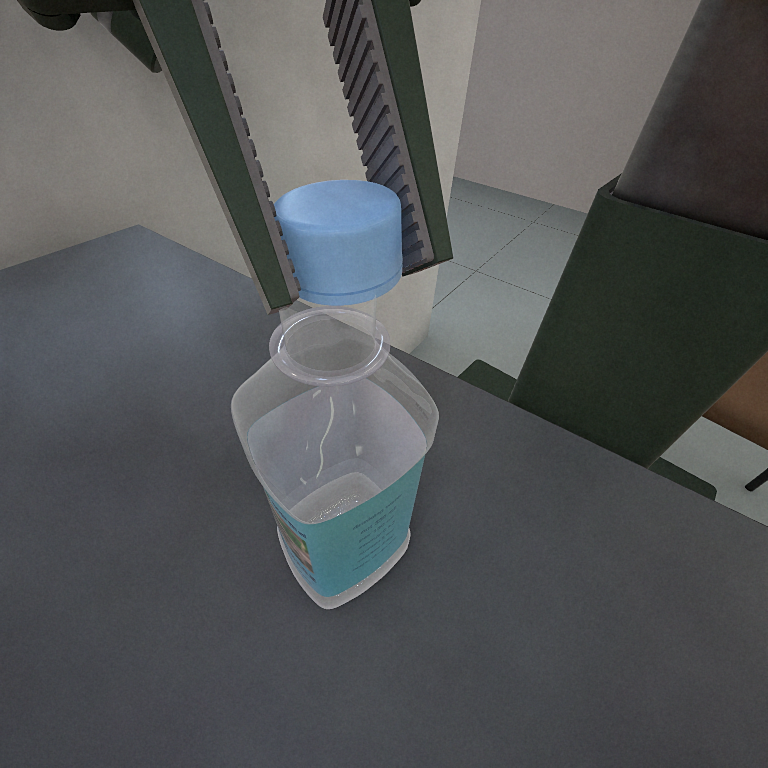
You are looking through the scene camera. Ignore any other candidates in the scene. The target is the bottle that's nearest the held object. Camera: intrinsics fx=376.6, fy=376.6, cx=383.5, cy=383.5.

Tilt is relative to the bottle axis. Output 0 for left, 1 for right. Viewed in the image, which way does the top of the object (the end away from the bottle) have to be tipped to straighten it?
1
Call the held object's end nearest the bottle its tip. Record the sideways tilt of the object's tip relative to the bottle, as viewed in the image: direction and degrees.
Right, 5°
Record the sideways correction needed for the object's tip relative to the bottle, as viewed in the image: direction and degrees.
Left, 5°
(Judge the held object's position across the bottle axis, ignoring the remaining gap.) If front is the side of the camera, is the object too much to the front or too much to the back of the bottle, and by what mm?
Too much to the back, 10 mm.
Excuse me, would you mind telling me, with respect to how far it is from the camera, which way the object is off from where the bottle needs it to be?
Too far from the camera
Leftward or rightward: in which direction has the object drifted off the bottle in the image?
Rightward
